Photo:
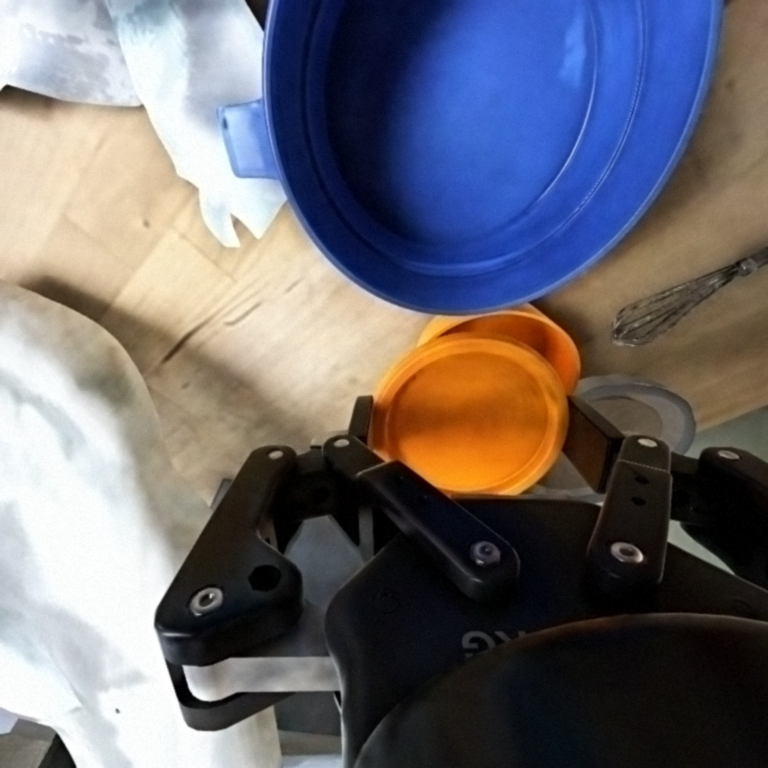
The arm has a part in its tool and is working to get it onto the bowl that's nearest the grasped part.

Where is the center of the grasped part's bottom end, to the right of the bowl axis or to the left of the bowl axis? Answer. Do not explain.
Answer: left
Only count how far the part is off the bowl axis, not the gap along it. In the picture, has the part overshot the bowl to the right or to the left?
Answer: It has overshot to the left.
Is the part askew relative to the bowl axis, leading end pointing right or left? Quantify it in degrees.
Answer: left, 6°
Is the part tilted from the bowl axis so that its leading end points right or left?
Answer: left
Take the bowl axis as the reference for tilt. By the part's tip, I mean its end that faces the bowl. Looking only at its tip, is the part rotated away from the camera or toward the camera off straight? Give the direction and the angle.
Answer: Away from the camera, 15°
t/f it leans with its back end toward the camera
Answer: true
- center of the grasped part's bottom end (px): [466, 424]
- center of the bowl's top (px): [491, 384]
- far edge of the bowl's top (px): [502, 440]
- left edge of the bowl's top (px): [409, 402]
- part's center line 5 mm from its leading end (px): [468, 430]
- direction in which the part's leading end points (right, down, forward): [0.03, -0.39, 0.92]
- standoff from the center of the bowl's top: 23.2 mm
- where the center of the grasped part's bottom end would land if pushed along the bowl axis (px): [460, 388]
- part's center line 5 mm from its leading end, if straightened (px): [468, 432]
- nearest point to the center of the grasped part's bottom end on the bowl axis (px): [501, 420]
